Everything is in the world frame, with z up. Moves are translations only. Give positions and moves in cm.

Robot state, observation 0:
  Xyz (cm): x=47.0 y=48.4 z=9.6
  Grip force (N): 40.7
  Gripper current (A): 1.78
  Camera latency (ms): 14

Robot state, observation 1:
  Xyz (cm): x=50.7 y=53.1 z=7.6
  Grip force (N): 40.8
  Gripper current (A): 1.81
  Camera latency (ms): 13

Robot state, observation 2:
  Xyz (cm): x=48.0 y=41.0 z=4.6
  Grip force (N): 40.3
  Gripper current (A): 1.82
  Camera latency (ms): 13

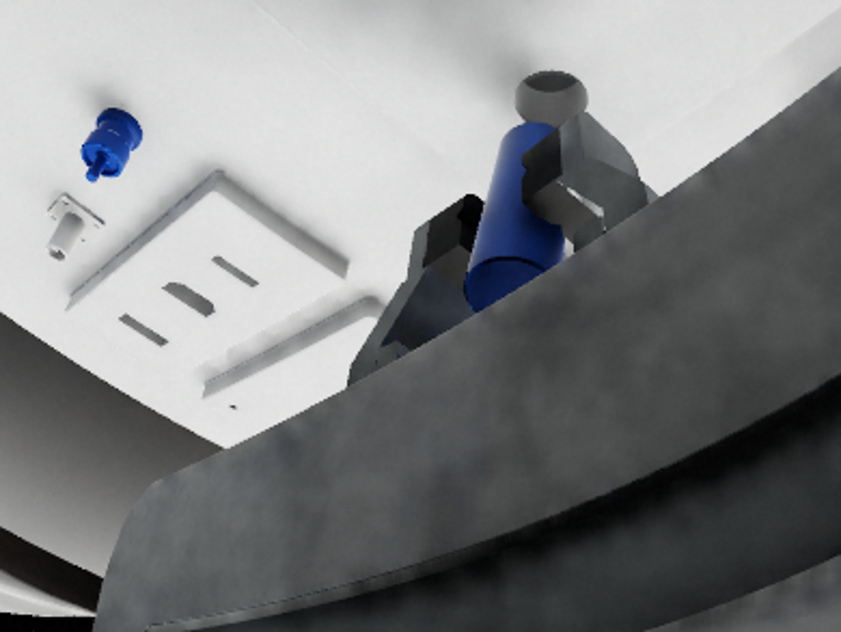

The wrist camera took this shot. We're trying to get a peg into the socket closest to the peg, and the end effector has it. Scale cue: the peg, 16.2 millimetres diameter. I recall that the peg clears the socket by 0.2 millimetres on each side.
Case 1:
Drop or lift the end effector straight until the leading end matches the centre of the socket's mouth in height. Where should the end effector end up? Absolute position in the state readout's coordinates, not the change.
x=48.0 y=41.0 z=3.5
